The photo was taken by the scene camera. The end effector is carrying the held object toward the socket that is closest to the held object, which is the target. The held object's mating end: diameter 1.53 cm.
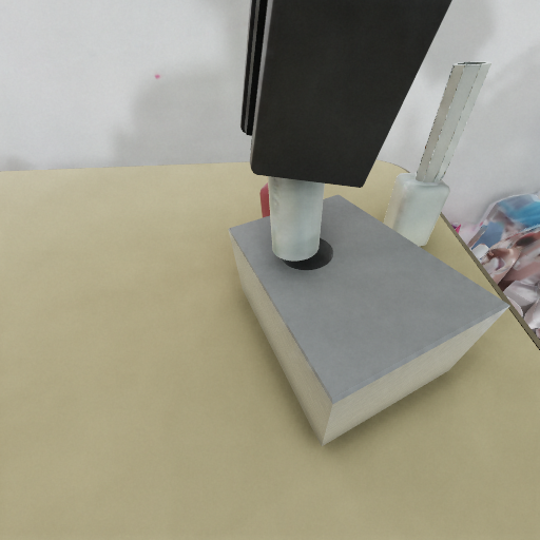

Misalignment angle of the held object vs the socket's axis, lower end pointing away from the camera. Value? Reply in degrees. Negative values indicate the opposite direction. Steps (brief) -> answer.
If it were straight, the held object would be seen about 51° from end-on
It's seen about 54° from end-on
Its back end leans 54 - 51 = 3° away from the camera, so its lower end points towards the camera
=> -3
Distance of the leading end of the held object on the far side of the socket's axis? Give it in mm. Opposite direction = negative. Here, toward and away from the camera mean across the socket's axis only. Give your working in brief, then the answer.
Lower end at [295, 250], socket at [305, 251]
Gap along the axis ≈ 2.6 mm
Pushed straight in, it lands at [295, 256]
Its miss has a component of 4.9 px towards the camera
Scale that way ≈ 1.9 px/mm
Offset = 4.9 / 1.9 = 2.6 mm
=> -2.6
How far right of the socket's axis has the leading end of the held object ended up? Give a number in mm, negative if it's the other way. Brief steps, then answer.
Lower end at [295, 250], socket at [305, 251]
Gap along the axis ≈ 2.6 mm
Pushed straight in, it lands at [295, 256]
Its miss has a component of 10.4 px left
Scale that way ≈ 2.98 px/mm
Offset = 10.4 / 2.98 = 3.5 mm
=> -3.5
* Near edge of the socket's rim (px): [306, 270]
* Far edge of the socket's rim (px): [305, 235]
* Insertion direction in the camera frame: [0.08, 0.73, 0.68]
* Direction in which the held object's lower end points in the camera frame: [0.07, 0.76, 0.65]
